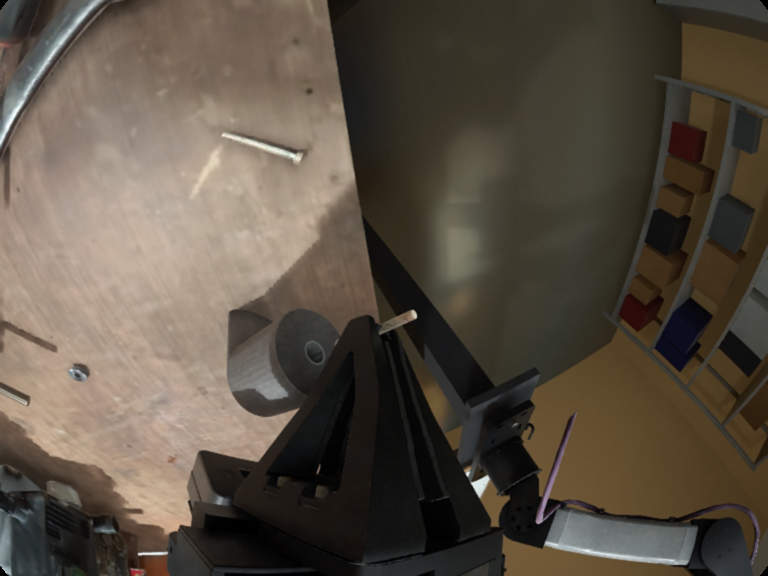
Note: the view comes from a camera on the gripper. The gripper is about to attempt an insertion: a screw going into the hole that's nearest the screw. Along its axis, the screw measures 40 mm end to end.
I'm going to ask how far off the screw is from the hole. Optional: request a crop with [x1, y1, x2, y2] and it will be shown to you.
[270, 310, 370, 410]
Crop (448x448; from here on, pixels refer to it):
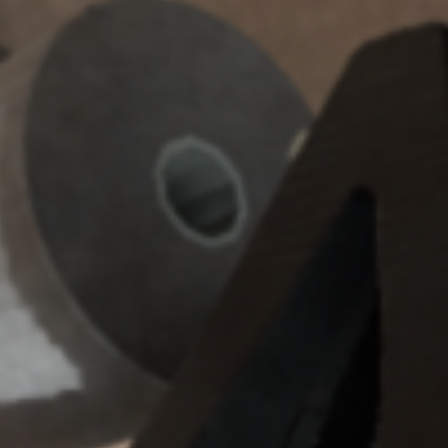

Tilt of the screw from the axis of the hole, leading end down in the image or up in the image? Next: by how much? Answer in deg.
up, 1°

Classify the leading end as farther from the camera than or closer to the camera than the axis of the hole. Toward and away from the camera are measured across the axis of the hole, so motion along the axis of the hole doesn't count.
closer

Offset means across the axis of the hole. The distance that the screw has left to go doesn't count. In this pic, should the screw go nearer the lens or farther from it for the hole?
Farther

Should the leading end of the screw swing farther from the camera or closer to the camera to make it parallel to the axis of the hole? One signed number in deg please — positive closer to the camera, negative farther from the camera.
7

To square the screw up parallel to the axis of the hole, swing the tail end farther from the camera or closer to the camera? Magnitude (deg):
farther, 7°
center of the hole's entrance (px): (201, 191)
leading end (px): (316, 165)
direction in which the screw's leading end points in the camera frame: [-0.70, 0.39, 0.60]
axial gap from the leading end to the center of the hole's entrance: 17.1 mm
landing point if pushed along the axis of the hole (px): (201, 219)
